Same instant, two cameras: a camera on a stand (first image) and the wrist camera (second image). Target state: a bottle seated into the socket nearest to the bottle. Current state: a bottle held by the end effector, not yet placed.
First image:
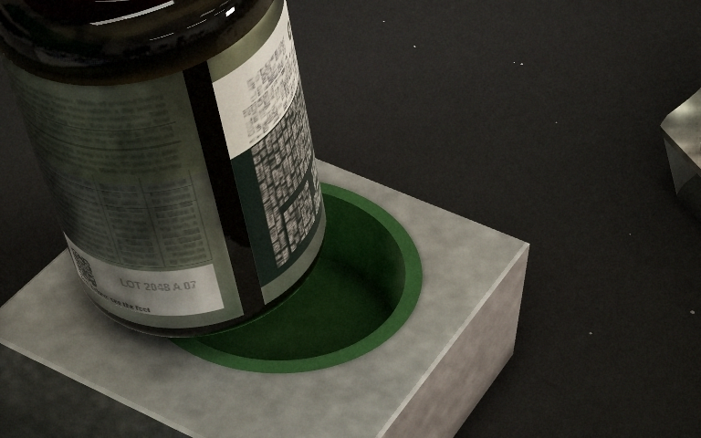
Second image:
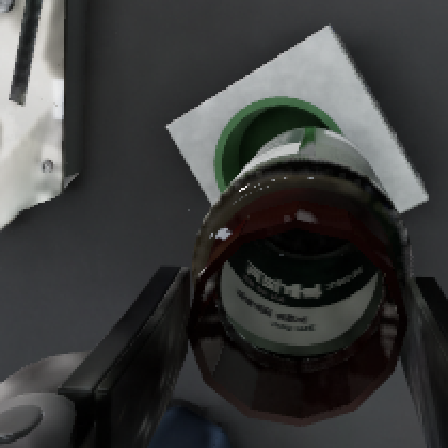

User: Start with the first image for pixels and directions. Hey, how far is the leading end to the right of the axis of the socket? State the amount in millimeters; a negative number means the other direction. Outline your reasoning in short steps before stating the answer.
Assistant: Leading end at (204, 250), socket at (278, 268)
Gap along the axis ≈ 5.3 mm
Pushed straight in, it lands at (204, 266)
Its miss has a component of 73.6 px to the left
Scale that way ≈ 3.94 px/mm
Offset = 73.6 / 3.94 = 18.7 mm
=> -18.7
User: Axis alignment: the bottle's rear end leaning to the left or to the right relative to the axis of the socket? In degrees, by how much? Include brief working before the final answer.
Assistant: Leading end at (204, 250)
50 mm back along its center line: (163, 99)
If it were straight, that would be at (199, 89)
The difference has a component of 35.5 px to the left
At about 4.36 px/mm, that's 35.5 / 4.36 = 8.1 mm
Its rear end leans asin(8.1 / 50) = 9° that way, so its leading end points to the right
=> left, 9°
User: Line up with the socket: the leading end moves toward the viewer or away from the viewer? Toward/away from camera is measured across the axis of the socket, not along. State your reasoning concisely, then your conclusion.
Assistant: The first image: leading end at (204, 250), socket at (278, 268)
The second image: leading end at (310, 188), socket at (281, 167)
Let g be the gap along the axis, d the offset away from the first image's camera, and s the offset to the right in the first image
s ≈ -18.7 mm
In the first image it looks 4.3 mm out along the axis: 0.74 g + 0.68 d + 0.02 s = 4.3
In the second image it looks -5.6 mm out along the axis: 0.32 g + 0.84 d + 0.44 s = -5.6
Solving: g = 5.3 mm, d = 1.1 mm
=> toward
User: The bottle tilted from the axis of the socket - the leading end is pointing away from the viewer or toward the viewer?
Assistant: away
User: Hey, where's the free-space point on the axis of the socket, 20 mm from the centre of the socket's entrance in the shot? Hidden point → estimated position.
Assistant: (279, 208)
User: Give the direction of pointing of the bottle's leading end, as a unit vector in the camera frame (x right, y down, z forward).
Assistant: [0.12, 0.71, 0.69]
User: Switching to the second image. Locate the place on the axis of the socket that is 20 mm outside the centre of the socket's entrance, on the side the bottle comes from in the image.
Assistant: (270, 175)
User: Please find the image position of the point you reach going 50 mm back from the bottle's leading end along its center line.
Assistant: (307, 224)
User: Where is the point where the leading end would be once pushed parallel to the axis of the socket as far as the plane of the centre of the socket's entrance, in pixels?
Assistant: (312, 186)
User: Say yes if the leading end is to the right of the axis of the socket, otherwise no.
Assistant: yes
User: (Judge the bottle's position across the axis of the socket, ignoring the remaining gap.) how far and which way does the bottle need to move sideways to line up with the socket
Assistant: 16.3 mm left
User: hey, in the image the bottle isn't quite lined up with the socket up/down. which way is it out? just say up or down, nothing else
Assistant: down
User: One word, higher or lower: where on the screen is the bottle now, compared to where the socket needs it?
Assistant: lower
